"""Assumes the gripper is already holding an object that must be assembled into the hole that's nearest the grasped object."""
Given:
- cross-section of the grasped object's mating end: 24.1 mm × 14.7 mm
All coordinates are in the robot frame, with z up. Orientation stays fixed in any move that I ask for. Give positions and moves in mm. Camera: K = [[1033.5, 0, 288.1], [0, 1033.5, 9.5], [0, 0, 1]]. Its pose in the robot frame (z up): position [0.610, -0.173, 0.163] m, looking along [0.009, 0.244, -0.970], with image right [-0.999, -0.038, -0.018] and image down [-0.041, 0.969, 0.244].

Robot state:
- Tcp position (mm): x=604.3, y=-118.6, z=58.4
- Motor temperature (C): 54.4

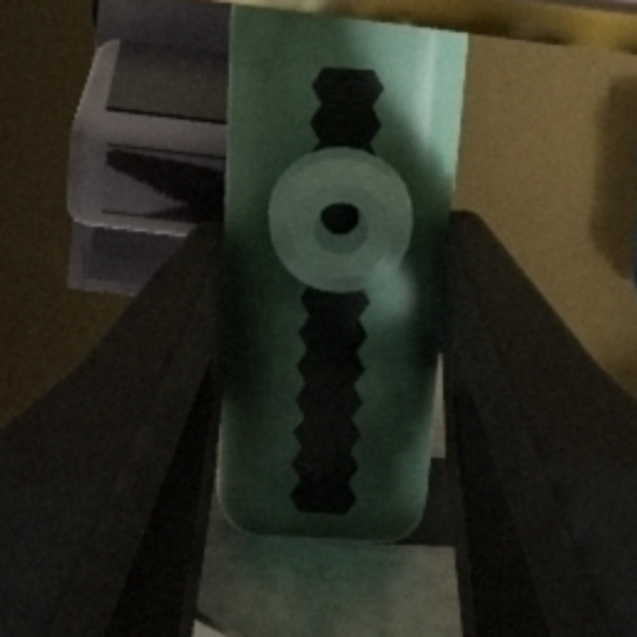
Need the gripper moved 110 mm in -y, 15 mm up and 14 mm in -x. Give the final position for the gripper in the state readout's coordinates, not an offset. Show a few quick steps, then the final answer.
Now at x=604.3, y=-118.6, z=58.4
Move by x=-14.0, y=-110.0, z=15.0
x: 604.3 - 14.0 = 590.3
y: -118.6 - 110.0 = -228.6
z: 58.4 + 15.0 = 73.4
Answer: x=590.3, y=-228.6, z=73.4
